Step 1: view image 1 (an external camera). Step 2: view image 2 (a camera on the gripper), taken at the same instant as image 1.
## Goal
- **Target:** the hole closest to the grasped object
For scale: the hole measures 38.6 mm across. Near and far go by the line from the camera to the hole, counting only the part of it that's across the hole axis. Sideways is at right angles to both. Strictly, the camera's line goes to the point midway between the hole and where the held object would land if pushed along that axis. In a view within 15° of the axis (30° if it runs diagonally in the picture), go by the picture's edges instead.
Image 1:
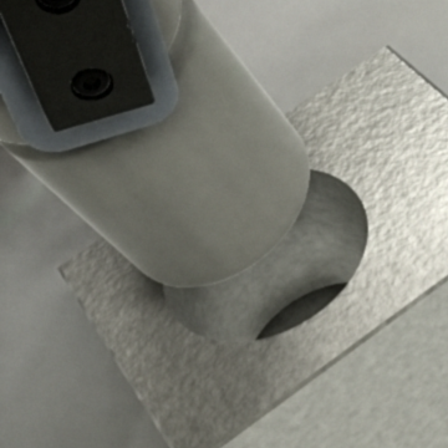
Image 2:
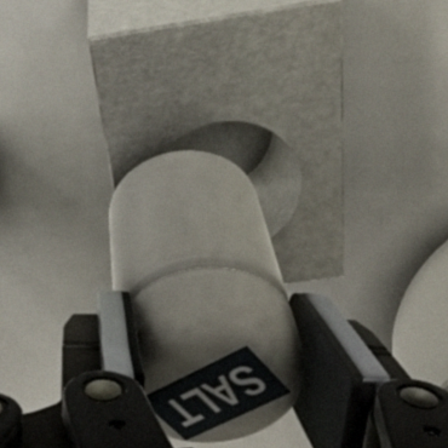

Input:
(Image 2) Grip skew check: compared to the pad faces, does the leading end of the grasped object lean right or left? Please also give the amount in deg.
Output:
0 deg

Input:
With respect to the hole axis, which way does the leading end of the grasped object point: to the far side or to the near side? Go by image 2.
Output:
near side

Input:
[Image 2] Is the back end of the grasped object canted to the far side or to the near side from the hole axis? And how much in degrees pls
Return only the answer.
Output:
far side, 8 deg
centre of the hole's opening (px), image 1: (264, 250)
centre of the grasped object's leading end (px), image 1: (223, 205)
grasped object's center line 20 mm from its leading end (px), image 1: (162, 139)
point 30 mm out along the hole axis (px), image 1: (193, 136)
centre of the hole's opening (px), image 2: (224, 190)
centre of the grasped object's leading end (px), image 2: (181, 207)
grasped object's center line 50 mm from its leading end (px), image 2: (207, 355)
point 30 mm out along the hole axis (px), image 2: (244, 254)
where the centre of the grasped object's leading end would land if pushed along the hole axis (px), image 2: (180, 199)
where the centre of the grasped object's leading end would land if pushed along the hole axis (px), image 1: (232, 219)
